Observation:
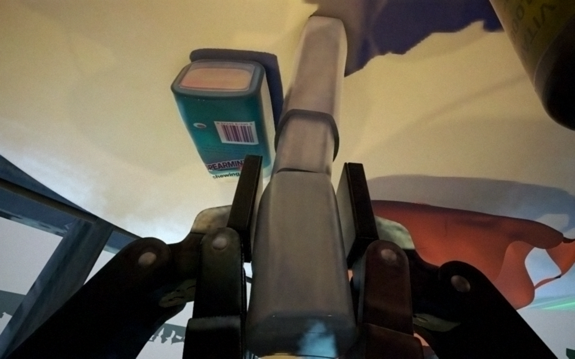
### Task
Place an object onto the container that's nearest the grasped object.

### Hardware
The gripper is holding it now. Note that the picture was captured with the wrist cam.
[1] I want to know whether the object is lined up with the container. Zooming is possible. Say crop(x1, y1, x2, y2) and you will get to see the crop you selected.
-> crop(140, 59, 440, 359)
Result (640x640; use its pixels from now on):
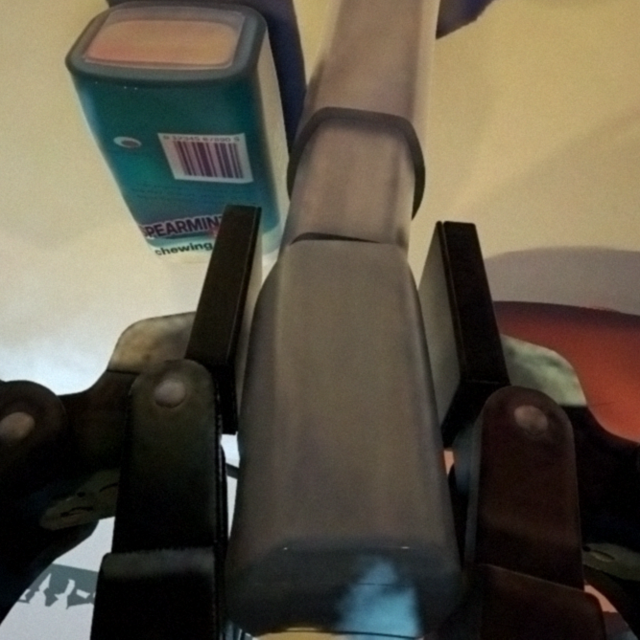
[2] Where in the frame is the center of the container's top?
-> (337, 297)
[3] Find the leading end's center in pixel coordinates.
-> (334, 333)
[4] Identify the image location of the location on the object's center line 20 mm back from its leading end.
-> (336, 438)
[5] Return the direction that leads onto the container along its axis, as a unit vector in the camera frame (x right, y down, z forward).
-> [0.16, -0.83, 0.53]
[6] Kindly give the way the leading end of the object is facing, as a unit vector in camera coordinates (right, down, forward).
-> [0.01, -0.70, 0.71]
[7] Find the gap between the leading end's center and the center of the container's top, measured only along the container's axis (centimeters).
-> 0.84
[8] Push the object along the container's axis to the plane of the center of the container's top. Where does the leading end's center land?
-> (340, 292)
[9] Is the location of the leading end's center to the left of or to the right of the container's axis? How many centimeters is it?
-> 0.05 cm right
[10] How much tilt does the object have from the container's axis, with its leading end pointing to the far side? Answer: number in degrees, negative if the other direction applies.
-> +13
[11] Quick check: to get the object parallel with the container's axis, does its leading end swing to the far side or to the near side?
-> Near side
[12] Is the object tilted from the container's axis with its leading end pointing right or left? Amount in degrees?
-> 8° left
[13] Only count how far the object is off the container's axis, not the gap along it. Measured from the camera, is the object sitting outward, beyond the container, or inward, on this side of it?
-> Inward
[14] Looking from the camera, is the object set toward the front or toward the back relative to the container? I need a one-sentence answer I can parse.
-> It is set toward the front.
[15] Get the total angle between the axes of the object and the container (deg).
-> 16
